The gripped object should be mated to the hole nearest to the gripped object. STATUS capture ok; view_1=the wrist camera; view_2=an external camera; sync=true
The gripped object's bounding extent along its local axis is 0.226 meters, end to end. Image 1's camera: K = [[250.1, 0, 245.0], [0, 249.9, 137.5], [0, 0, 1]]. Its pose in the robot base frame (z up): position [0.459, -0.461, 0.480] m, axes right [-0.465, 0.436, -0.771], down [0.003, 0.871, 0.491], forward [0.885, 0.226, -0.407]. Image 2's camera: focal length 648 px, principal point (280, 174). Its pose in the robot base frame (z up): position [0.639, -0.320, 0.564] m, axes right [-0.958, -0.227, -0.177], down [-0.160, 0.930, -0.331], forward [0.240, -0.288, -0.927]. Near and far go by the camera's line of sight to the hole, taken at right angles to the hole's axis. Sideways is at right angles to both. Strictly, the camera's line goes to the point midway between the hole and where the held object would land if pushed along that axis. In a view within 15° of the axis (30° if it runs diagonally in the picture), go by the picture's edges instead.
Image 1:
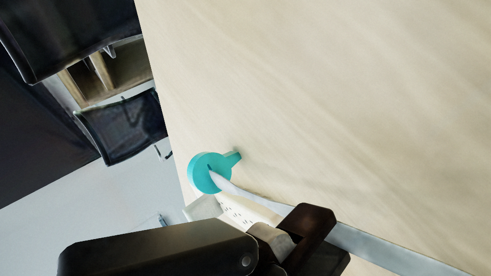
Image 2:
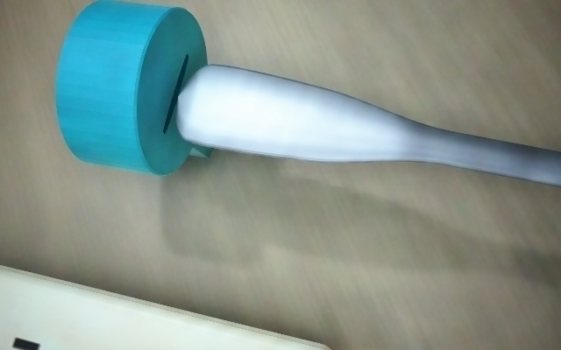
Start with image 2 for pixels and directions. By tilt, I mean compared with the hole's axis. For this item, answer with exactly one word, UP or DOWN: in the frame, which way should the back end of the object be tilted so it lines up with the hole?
UP

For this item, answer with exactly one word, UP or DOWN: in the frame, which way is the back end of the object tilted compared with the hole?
DOWN

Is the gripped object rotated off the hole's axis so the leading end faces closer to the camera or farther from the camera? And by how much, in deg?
0.2° closer

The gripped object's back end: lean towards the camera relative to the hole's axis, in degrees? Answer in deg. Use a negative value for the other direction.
-0.2

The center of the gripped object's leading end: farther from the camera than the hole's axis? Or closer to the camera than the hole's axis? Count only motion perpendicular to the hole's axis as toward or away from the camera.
closer

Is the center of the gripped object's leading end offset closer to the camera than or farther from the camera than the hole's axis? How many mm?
5 mm closer

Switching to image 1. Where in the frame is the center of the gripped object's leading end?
(211, 177)

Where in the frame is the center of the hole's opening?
(212, 173)

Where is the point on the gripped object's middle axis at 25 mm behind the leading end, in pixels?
(222, 182)

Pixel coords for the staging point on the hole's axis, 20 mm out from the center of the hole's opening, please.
(219, 175)

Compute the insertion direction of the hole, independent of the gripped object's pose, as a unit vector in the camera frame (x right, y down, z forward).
[-0.47, 0.00, 0.89]

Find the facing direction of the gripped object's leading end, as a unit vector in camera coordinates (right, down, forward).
[-0.51, -0.03, 0.86]

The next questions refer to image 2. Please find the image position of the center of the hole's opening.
(176, 93)

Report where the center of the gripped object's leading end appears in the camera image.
(179, 97)

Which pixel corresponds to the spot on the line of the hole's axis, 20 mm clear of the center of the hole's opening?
(247, 103)

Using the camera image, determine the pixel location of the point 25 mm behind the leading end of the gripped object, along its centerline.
(271, 117)

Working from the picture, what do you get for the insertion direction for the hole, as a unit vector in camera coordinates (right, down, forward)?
[-0.96, -0.16, 0.24]

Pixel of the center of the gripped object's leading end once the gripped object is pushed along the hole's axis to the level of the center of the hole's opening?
(168, 95)

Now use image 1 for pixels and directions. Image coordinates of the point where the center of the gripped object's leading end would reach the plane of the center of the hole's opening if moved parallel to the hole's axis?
(210, 177)
